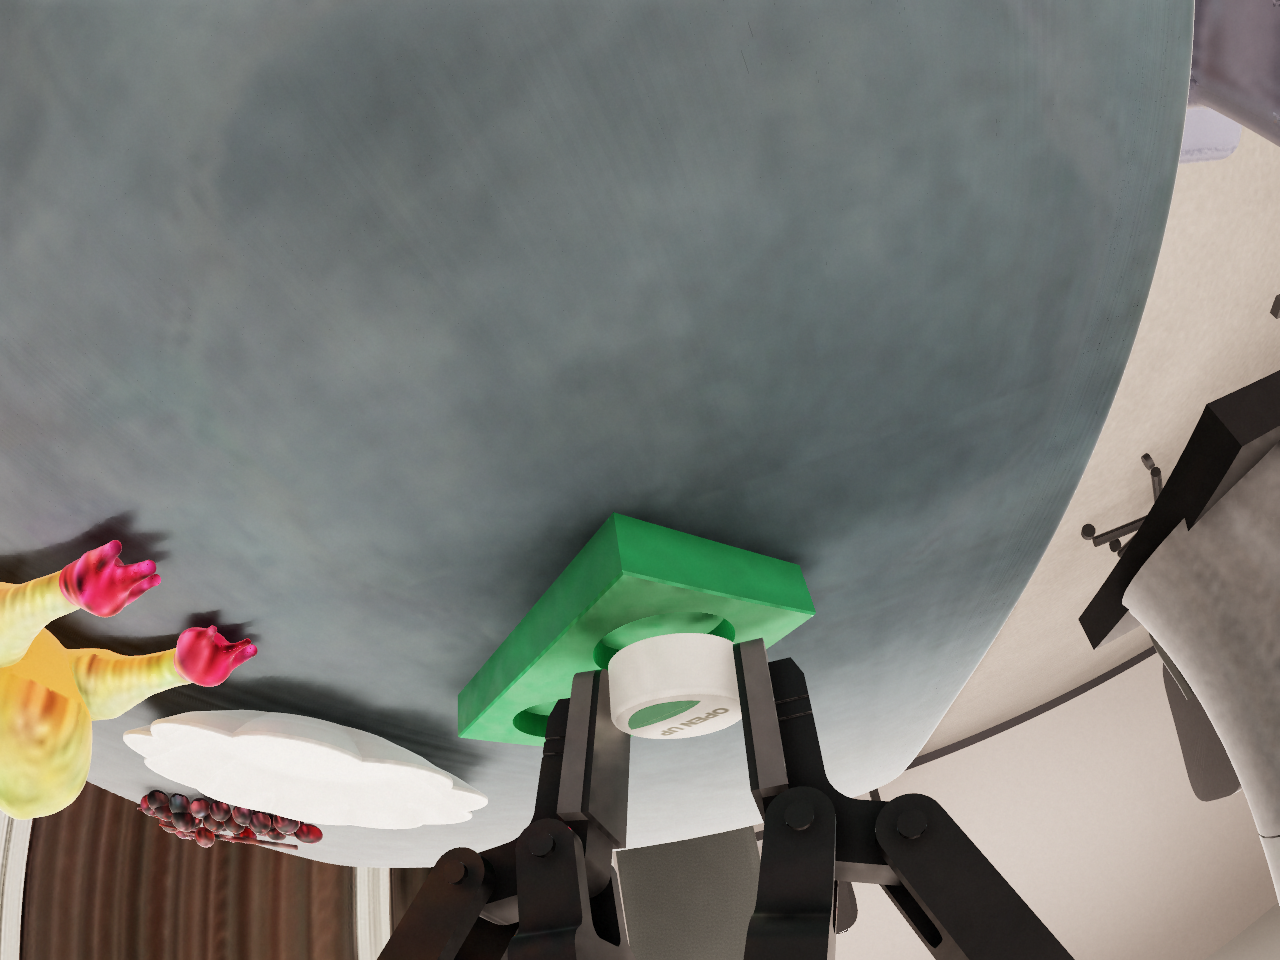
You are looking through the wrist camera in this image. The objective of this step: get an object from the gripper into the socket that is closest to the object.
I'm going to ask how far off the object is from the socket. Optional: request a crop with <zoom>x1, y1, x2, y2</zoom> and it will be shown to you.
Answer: <zoom>540, 490, 820, 770</zoom>
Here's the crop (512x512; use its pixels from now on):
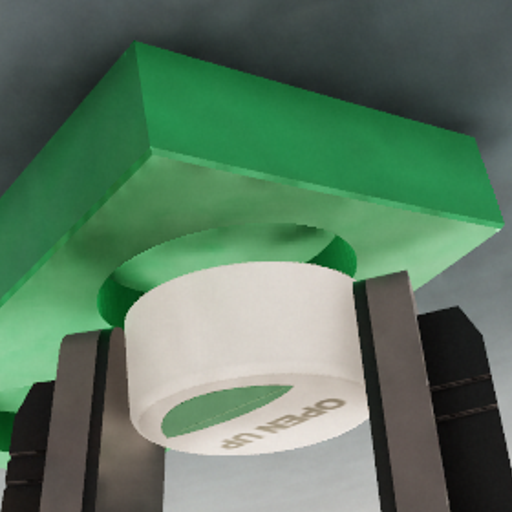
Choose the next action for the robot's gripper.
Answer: Swing the object's back end 5° to the right, pivoting on its leading end. Shift the object 9.0 mm away from the viewer. Then slide it straight in.
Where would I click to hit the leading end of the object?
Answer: (247, 318)
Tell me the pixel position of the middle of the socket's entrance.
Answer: (228, 289)
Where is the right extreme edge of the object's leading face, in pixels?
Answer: (369, 302)
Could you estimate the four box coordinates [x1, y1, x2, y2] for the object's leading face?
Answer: [124, 260, 369, 365]
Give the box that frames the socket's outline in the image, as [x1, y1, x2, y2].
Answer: [96, 222, 356, 344]
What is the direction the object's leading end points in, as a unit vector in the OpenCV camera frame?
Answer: [-0.06, -0.73, 0.68]
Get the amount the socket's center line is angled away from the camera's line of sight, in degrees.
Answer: 64°
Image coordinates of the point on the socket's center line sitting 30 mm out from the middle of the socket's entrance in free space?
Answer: (266, 492)
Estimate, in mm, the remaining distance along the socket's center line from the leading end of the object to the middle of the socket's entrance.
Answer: 8.9 mm
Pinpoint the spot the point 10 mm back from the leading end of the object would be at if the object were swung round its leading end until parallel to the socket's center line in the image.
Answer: (261, 389)
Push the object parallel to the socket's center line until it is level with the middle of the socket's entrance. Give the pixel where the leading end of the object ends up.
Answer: (236, 258)
